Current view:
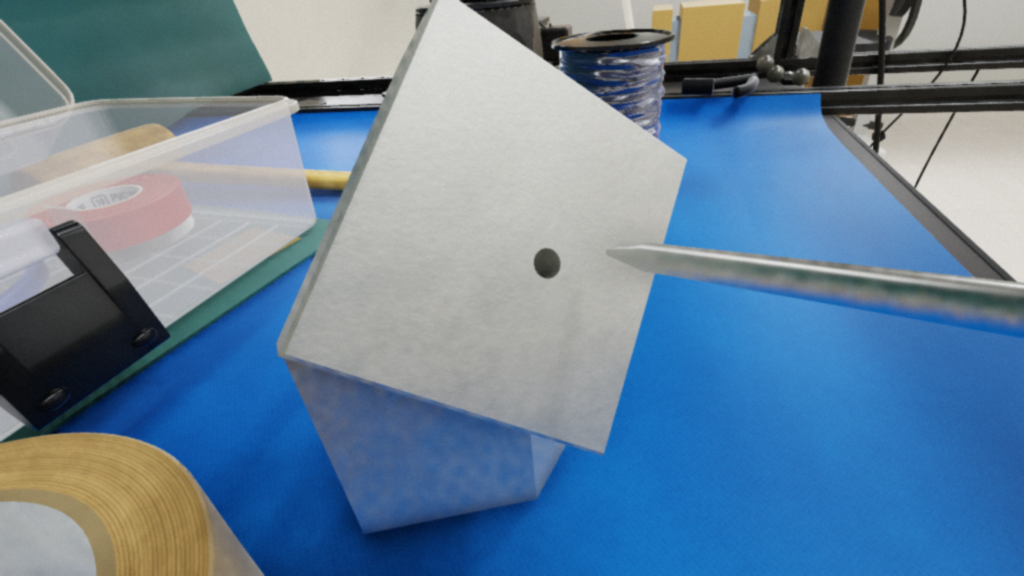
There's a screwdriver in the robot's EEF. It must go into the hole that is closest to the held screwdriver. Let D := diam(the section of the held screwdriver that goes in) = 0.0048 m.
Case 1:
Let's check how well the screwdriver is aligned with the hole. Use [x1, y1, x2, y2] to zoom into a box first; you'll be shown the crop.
[510, 110, 750, 350]
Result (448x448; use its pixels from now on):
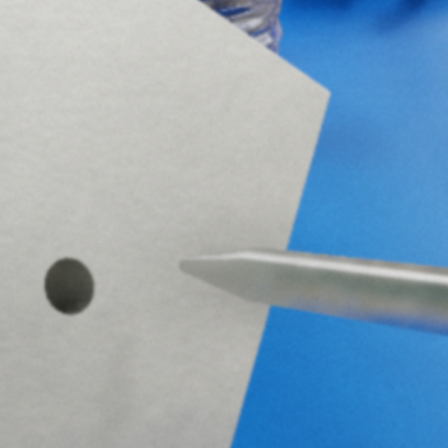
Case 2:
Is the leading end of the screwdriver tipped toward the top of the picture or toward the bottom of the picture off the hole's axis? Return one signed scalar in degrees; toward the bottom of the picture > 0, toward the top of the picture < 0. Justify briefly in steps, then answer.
Leading end at [184, 264]
20 mm back along its center line: [360, 289]
If it were straight, that would be at [348, 236]
The difference has a component of 53.8 px toward the bottom of the picture
At about 13.03 px/mm, that's 53.8 / 13.03 = 4.1 mm
Its rear end leans asin(4.1 / 20) = 12° that way, so its leading end points toward the top of the picture
Final answer: -12
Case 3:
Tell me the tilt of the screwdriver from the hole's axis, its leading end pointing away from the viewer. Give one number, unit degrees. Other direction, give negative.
-3
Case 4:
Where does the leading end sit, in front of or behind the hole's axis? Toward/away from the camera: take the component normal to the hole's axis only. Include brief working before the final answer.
Leading end at [184, 264], hole at [69, 286]
Gap along the axis ≈ 6.8 mm
Pushed straight in, it lands at [143, 271]
Its miss has a component of 74.9 px away from the viewer
Scale that way ≈ 8.34 px/mm
Offset = 74.9 / 8.34 = 9.0 mm
Final answer: Behind
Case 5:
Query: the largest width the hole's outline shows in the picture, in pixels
57 px
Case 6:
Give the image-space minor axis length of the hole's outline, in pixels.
49 px
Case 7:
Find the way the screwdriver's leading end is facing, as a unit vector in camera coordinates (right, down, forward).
[-0.51, -0.16, 0.85]
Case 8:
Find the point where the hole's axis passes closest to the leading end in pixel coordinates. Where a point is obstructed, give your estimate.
[107, 280]
